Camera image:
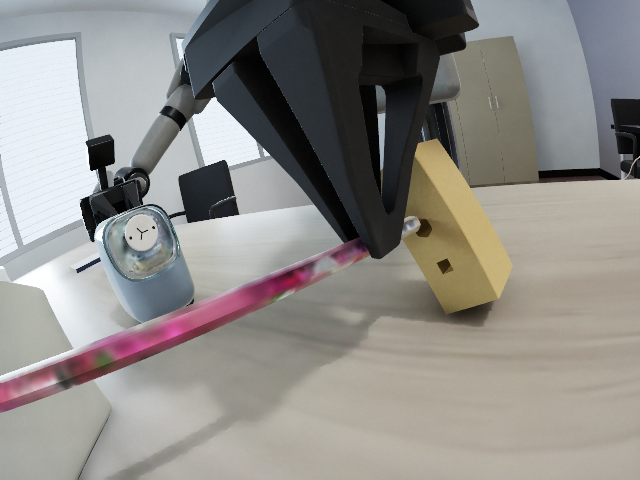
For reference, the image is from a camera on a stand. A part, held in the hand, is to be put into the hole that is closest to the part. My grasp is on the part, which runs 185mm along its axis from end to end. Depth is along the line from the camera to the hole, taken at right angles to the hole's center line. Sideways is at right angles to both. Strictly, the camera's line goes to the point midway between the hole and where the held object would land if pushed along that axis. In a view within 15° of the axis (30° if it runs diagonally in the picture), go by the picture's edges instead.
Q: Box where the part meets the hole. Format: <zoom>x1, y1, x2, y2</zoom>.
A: <zoom>370, 170, 470, 270</zoom>
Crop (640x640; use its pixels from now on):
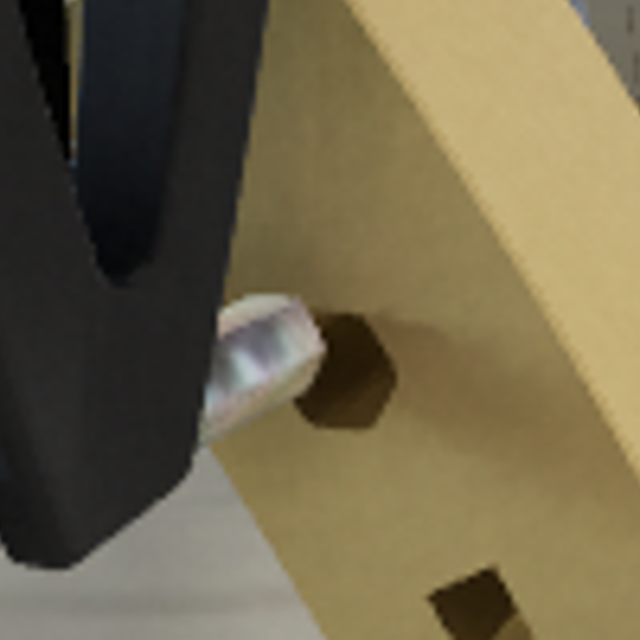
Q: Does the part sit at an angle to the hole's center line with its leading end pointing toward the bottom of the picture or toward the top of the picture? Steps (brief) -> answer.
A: Leading end at x=281, y=343
10 mm back along its center line: x=209, y=377
If it were straight, that would be at x=212, y=394
The difference has a component of 15.6 px toward the top of the picture
At about 15.19 px/mm, that's 15.6 / 15.19 = 1.0 mm
Its tail end leans asin(1.0 / 10) = 6° that way, so its leading end points toward the bottom of the picture
Answer: down
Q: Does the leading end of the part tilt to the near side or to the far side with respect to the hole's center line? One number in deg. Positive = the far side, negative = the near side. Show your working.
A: Leading end at x=281, y=343
10 mm back along its center line: x=209, y=377
If it were straight, that would be at x=212, y=394
The difference has a component of 7.4 px to the near side
At about 11.96 px/mm, that's 7.4 / 11.96 = 0.6 mm
Its tail end leans asin(0.6 / 10) = 3° that way, so its leading end points to the far side
Answer: 3
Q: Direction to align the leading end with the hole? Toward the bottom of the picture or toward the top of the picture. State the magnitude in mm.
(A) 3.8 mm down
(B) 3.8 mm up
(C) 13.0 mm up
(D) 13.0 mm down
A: A
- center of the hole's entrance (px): x=334, y=371
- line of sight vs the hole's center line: 34 degrees
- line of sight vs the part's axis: 32 degrees
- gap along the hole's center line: 3.0 mm
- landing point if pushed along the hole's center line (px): x=301, y=329
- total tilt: 7 degrees
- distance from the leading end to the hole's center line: 3.8 mm
